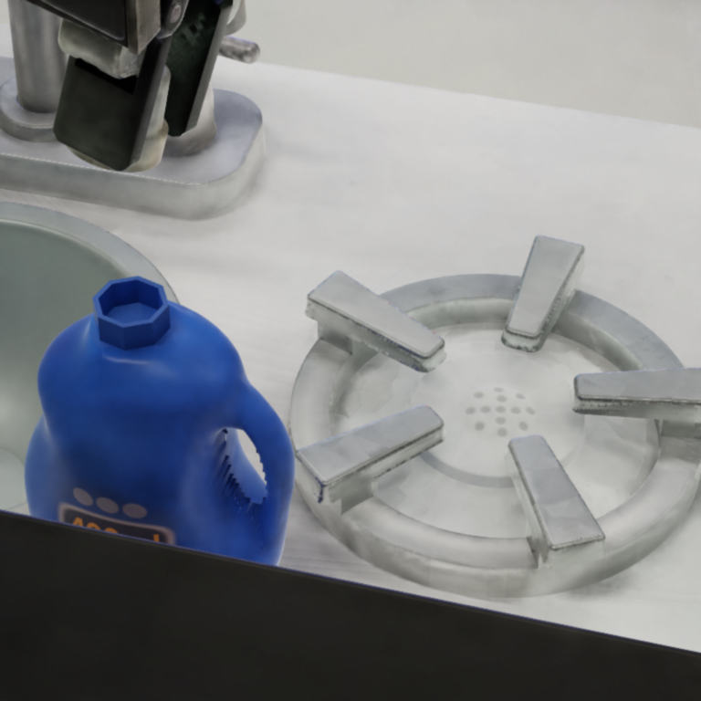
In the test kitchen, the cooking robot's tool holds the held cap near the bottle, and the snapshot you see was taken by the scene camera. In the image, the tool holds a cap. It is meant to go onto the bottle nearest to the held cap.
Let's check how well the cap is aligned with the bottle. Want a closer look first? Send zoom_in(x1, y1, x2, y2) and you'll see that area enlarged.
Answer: zoom_in(0, 50, 340, 390)
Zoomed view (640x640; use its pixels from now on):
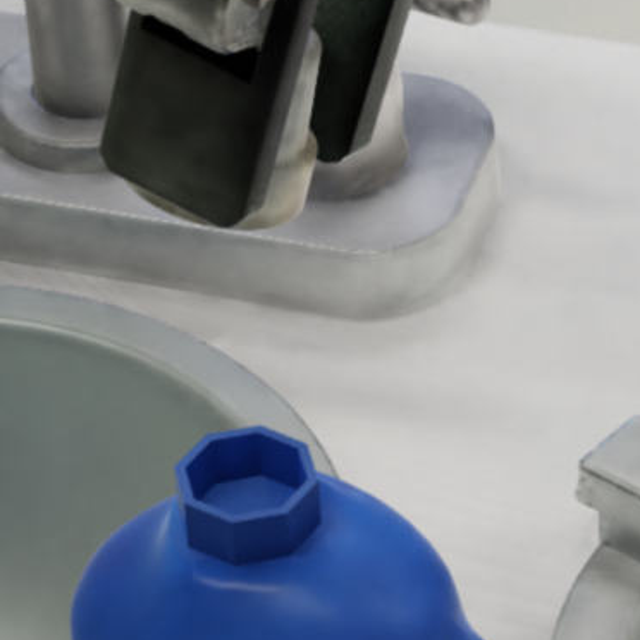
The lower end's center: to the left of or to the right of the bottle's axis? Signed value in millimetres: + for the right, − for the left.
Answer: -1.2
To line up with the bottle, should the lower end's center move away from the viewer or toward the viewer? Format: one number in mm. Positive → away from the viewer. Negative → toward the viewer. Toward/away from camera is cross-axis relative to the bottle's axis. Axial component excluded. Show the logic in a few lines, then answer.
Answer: Lower end at (210, 184), bottle at (245, 472)
Gap along the axis ≈ 39.6 mm
Pushed straight on, it lands at (231, 411)
Its miss has a component of 62.9 px away from the viewer
Scale that way ≈ 4.83 px/mm
Offset = 62.9 / 4.83 = 13.0 mm
=> -13.0
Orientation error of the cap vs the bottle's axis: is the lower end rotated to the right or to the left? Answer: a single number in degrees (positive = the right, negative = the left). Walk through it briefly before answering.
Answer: Lower end at (210, 184)
10 mm back along its center line: (227, 118)
If it were straight, that would be at (205, 123)
The difference has a component of 23.2 px to the right
At about 7.74 px/mm, that's 23.2 / 7.74 = 3.0 mm
Its tail end leans asin(3.0 / 10) = 17° that way, so its lower end points to the left
=> -17
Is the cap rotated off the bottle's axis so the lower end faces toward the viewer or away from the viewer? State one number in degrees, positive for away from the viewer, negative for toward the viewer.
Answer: -10
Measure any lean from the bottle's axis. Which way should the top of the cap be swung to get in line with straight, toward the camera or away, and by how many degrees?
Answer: Toward the camera, 10°
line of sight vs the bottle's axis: 48 degrees
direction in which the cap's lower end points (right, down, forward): [-0.28, 0.82, 0.50]
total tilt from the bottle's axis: 20 degrees
